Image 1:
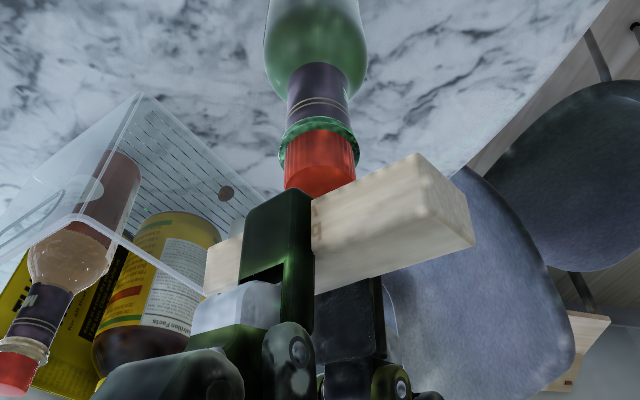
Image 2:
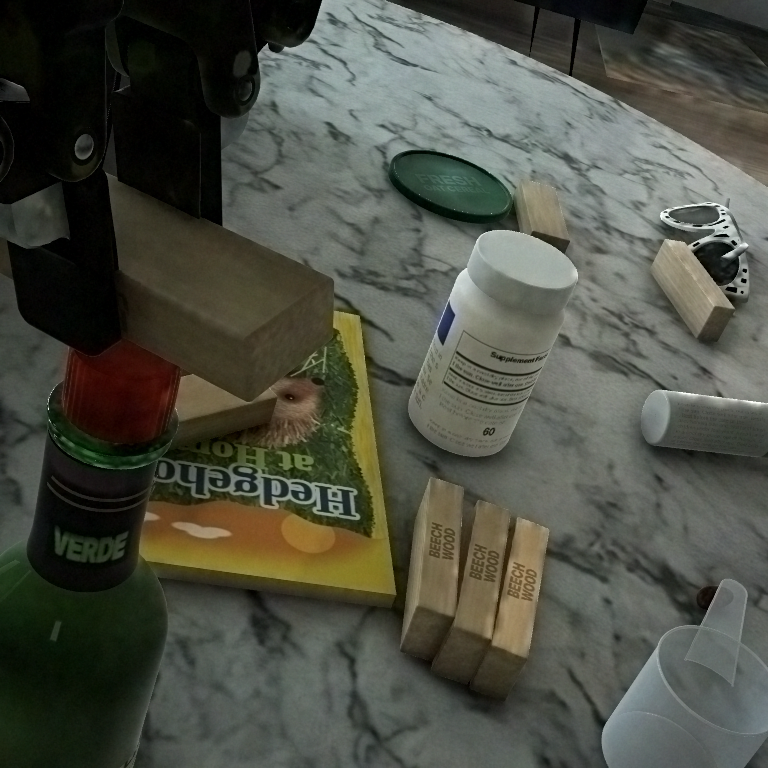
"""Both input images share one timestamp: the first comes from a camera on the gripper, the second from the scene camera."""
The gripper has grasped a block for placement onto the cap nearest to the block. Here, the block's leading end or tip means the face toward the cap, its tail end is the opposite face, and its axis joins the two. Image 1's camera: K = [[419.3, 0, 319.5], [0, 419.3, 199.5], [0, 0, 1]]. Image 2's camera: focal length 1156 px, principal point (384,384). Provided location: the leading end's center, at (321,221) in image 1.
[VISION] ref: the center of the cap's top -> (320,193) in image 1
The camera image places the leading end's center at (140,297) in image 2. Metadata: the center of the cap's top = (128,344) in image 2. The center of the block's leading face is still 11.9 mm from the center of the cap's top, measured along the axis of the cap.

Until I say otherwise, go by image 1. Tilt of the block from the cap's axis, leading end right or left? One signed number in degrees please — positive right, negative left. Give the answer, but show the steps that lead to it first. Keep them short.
Leading end at (321,221)
10 mm back along its center line: (322,253)
If it were straight, that would be at (322,249)
The difference has a component of 0.3 px right
At about 3.67 px/mm, that's 0.3 / 3.67 = 0.1 mm
Its tail end leans asin(0.1 / 10) = 1° that way, so its leading end points left
Answer: -1

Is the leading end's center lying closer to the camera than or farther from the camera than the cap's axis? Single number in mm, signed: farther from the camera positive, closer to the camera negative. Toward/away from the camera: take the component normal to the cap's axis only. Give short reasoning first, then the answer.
Image 1: leading end at (321,221), cap at (320,193)
Image 2: leading end at (140,297), cap at (128,344)
Let g be the gap along the axis, d the offset away from image 1's camera, and s the offset to the right in image 1
s ≈ 0.3 mm
In image 1 it looks 8.1 mm out along the axis: 0.7 g + 0.71 d = 8.1
In image 2 it looks 0.4 mm across the axis (right is positive): -0.98 d + 0.22 s = 0.4
Solving: g = 11.9 mm, d = -0.3 mm
Answer: -0.3

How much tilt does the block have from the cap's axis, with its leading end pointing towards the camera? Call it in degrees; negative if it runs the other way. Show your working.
If it were straight, the block would be seen about 49° from end-on
It's seen about 61° from end-on
Its tail end leans 61 - 49 = 12° farther from the camera, so its leading end points closer to the camera
Answer: 12

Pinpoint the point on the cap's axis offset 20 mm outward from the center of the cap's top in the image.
(321,244)

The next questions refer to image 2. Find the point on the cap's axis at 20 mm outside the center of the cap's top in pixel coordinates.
(145,262)

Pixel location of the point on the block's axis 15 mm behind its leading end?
(135,233)

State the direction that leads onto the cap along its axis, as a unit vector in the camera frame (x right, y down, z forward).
[-0.29, 0.78, 0.56]

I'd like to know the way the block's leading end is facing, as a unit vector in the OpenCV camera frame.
[-0.08, 0.77, 0.64]

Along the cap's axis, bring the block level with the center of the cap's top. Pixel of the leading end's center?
(130,346)

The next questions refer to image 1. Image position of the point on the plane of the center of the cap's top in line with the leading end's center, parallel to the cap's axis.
(321,192)

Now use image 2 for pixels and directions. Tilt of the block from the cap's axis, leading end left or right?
right

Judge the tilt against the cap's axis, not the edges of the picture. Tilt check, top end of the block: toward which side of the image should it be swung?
Right
